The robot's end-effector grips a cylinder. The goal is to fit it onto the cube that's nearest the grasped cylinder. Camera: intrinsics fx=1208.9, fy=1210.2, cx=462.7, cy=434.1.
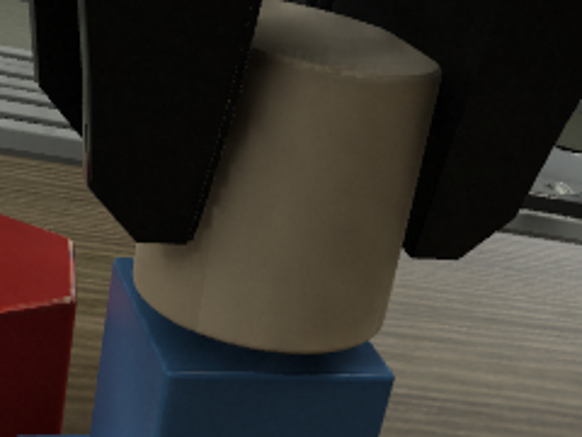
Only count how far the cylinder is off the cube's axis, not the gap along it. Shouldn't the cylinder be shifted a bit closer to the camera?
No
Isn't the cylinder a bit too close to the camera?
Yes
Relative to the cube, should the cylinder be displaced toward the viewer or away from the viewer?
Away from the viewer
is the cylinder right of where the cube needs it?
yes
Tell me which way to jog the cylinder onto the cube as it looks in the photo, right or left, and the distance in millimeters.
Left, 0.7 millimeters
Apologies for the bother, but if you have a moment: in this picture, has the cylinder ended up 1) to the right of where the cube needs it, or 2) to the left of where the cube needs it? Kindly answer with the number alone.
1
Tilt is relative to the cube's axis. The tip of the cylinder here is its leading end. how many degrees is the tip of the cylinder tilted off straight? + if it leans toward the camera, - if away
+1.6°
